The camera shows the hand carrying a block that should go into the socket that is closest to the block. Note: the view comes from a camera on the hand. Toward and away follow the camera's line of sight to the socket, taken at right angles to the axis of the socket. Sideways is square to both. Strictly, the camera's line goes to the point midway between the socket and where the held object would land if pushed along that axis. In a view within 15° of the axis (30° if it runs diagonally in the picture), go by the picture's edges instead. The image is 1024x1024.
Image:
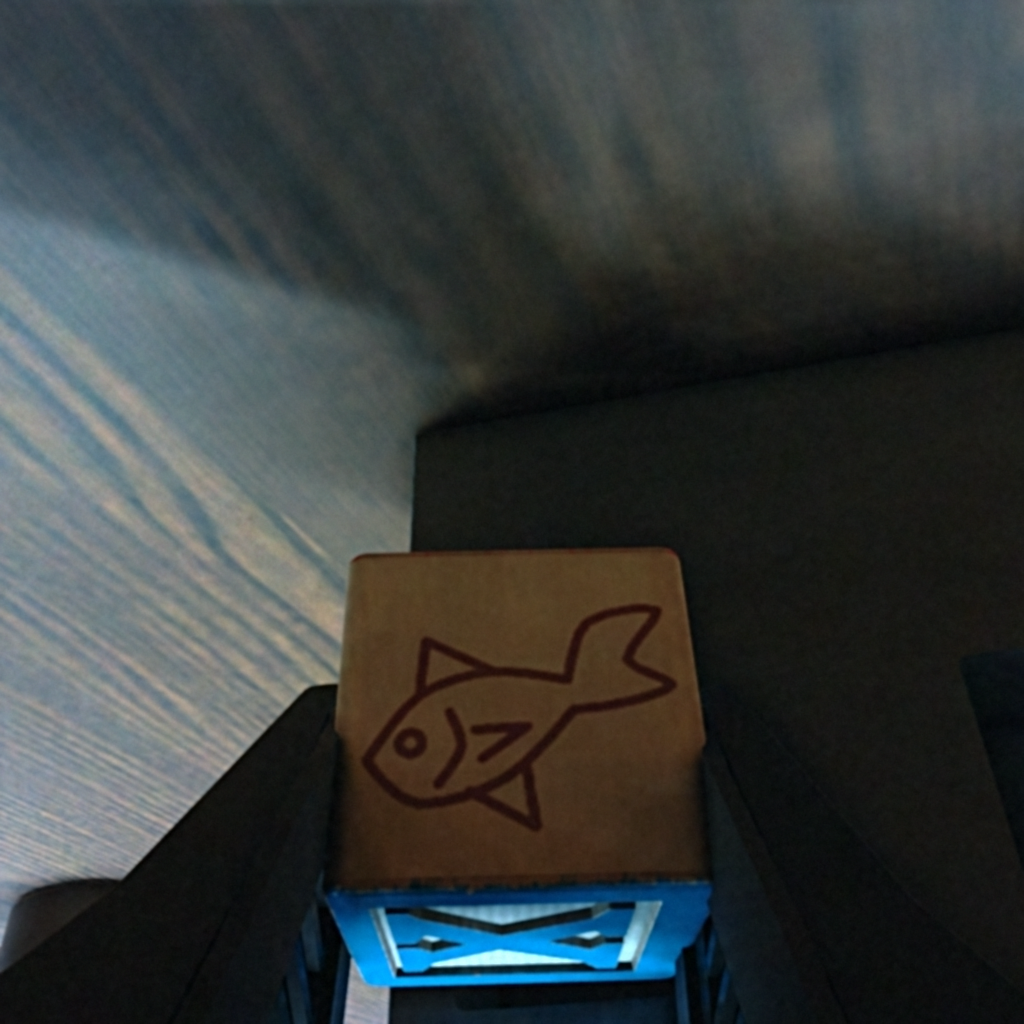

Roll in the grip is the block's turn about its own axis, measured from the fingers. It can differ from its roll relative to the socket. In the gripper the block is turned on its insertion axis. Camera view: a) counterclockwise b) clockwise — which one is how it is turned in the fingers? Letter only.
a
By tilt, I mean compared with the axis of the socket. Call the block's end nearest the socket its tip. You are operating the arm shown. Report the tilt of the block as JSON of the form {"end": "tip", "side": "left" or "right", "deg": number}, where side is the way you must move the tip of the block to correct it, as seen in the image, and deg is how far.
{"end": "tip", "side": "right", "deg": 12.1}
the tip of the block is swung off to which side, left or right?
left
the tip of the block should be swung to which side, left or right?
right
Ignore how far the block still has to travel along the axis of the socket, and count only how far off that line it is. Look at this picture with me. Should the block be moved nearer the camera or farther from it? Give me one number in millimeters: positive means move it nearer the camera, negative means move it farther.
+4 mm
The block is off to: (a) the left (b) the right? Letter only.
a
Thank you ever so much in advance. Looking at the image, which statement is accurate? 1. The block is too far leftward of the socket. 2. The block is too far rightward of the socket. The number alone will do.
1
